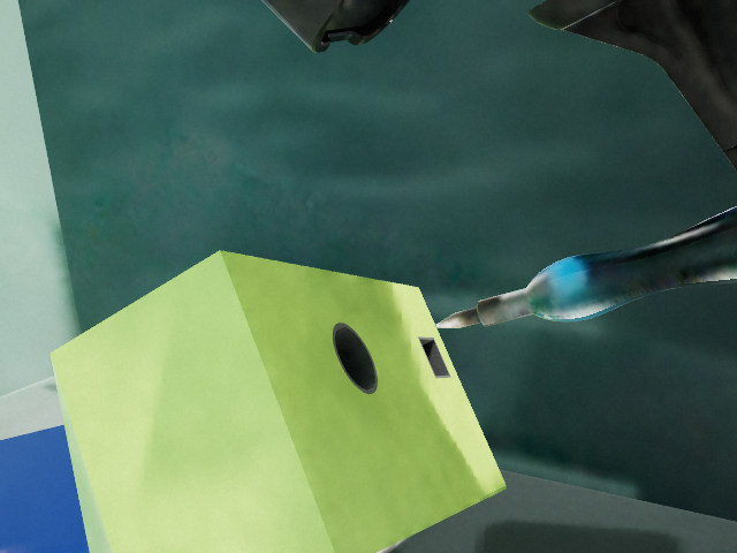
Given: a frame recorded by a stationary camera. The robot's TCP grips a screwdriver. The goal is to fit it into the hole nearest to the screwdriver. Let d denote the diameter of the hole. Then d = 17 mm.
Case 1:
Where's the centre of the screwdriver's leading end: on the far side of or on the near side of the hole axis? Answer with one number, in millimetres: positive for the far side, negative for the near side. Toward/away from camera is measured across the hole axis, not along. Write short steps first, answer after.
Leading end at [436, 325], hole at [355, 358]
Gap along the axis ≈ 22.3 mm
Pushed straight in, it lands at [359, 365]
Its miss has a component of 0.4 px to the far side
Scale that way ≈ 1.63 px/mm
Offset = 0.4 / 1.63 = 0.2 mm
Final answer: 0.2

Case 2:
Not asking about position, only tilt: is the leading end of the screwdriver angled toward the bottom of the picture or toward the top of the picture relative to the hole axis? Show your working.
Leading end at [436, 325]
50 mm back along its center line: [650, 269]
If it were straight, that would be at [632, 226]
The difference has a component of 46.6 px toward the bottom of the picture
At about 4.67 px/mm, that's 46.6 / 4.67 = 10.0 mm
Its tail end leans asin(10.0 / 50) = 12° that way, so its leading end points toward the top of the picture
Final answer: up

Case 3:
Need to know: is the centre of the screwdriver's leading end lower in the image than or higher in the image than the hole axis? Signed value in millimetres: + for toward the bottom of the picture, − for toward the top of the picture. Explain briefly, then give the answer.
Leading end at [436, 325], hole at [355, 358]
Gap along the axis ≈ 22.3 mm
Pushed straight in, it lands at [359, 365]
Its miss has a component of 8.3 px toward the bottom of the picture
Scale that way ≈ 4.09 px/mm
Offset = 8.3 / 4.09 = 2.0 mm
Final answer: 2.0

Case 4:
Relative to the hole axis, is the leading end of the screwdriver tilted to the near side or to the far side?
far side

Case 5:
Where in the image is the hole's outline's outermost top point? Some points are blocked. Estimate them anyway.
[339, 326]

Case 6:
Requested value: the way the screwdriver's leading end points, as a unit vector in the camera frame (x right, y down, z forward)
[-0.89, 0.26, 0.38]

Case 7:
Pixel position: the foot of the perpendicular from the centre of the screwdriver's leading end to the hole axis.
[432, 318]
